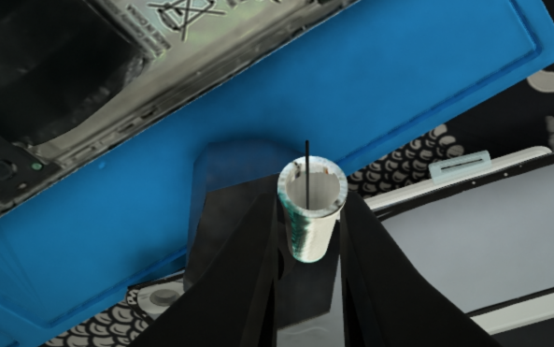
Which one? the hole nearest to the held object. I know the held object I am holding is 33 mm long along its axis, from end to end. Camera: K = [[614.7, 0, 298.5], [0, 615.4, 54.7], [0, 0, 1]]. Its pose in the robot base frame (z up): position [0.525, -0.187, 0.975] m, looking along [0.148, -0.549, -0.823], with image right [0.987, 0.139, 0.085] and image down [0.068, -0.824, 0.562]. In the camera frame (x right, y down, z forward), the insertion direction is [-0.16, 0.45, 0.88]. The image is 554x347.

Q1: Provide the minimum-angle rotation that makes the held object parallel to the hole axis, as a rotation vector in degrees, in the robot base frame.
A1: [16, 4, -7]
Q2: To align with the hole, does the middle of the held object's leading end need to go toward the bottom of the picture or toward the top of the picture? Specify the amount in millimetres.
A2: 0.2 mm up
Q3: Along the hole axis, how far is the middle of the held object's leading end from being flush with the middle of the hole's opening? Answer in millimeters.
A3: Can't tell exactly when looking along the axis: probably 0 to 14 mm. A look from the side would settle it.
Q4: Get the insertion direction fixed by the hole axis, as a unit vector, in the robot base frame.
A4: [0.00, -0.88, -0.48]
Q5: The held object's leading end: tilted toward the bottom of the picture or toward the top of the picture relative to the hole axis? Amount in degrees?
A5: 16° down
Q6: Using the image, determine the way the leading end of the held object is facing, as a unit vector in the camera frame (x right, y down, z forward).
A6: [-0.02, 0.69, 0.72]
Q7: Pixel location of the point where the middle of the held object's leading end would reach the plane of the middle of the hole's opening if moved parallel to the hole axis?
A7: [301, 251]
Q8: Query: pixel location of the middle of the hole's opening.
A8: [267, 249]
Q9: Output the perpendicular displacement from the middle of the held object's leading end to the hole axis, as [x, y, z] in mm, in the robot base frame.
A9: [-7.0, 0.1, -0.2]
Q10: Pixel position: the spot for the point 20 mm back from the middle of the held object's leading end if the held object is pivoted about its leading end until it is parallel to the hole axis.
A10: [329, 223]
